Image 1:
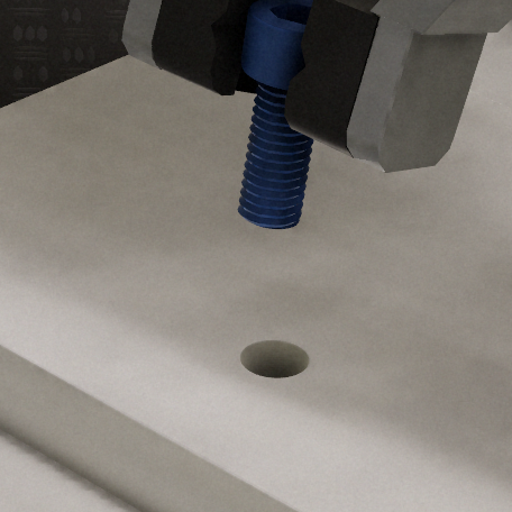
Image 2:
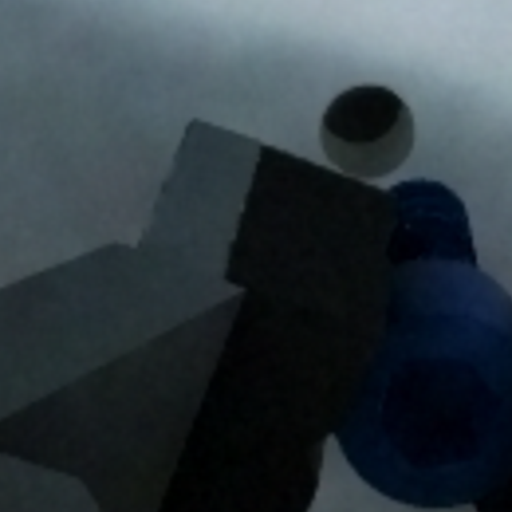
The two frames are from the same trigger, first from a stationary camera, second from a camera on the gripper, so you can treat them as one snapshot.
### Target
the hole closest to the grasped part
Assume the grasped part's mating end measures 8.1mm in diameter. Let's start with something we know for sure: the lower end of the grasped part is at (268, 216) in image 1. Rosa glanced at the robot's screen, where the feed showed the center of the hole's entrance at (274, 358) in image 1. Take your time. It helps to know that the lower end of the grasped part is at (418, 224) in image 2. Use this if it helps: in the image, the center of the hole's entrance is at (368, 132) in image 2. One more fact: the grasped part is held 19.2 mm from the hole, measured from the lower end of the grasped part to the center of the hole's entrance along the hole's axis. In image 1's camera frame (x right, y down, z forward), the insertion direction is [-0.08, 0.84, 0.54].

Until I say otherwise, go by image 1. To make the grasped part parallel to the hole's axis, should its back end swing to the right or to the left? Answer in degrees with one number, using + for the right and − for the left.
-5
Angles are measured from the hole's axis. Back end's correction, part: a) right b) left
b
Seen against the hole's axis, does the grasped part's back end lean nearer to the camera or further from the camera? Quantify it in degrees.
Further, 5 deg
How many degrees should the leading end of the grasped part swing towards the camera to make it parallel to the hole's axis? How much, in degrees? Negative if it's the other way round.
-5
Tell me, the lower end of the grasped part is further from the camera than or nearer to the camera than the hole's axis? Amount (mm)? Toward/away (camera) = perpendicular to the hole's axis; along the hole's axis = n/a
Further, 3.7 mm
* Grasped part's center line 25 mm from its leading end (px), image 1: (297, 34)
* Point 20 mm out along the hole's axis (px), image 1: (283, 226)
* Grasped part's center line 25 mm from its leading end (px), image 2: (435, 388)
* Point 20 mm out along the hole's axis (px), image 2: (384, 190)
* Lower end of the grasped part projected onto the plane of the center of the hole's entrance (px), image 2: (397, 163)
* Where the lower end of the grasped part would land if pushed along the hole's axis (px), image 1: (261, 342)
